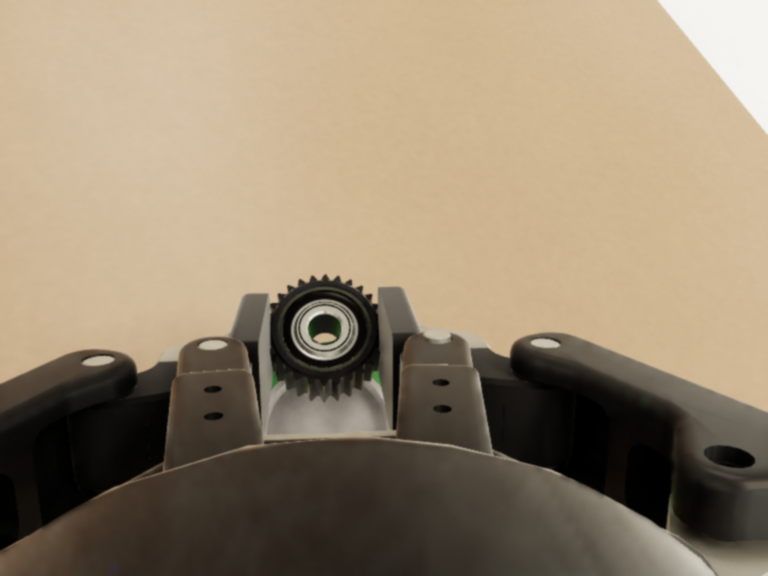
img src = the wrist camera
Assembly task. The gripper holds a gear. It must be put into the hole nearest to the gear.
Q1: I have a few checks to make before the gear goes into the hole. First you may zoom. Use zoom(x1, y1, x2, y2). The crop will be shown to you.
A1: zoom(90, 130, 490, 530)
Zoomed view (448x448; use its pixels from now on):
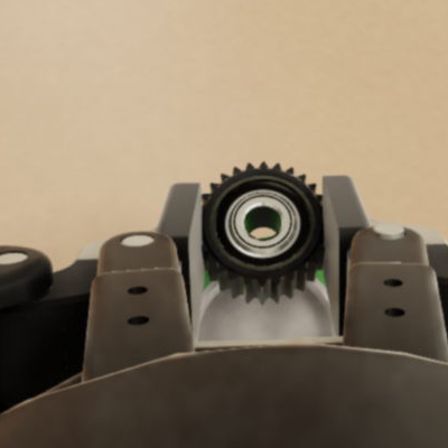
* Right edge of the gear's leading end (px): (328, 245)
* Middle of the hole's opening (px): (266, 332)
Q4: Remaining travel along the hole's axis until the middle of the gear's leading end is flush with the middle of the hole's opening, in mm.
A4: Can't tell exactly when looking along the axis: probably 0 to 14 mm. A look from the side would help.
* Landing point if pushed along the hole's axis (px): (262, 256)
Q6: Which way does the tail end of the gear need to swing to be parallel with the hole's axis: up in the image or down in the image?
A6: Down
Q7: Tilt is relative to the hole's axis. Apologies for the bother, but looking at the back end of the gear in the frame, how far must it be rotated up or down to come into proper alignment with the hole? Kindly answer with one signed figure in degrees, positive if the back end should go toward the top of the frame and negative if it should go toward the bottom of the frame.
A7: -7°
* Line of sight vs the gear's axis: 23°
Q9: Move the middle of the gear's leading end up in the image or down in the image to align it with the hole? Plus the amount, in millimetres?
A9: 18 mm down
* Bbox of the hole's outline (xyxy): [195, 265, 335, 404]
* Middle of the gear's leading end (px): (263, 244)
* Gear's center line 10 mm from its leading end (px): (262, 225)
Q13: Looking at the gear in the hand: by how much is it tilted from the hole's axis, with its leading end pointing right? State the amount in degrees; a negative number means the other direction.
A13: 1
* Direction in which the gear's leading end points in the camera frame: [-0.06, 0.46, 0.89]
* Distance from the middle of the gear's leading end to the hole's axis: 18 mm
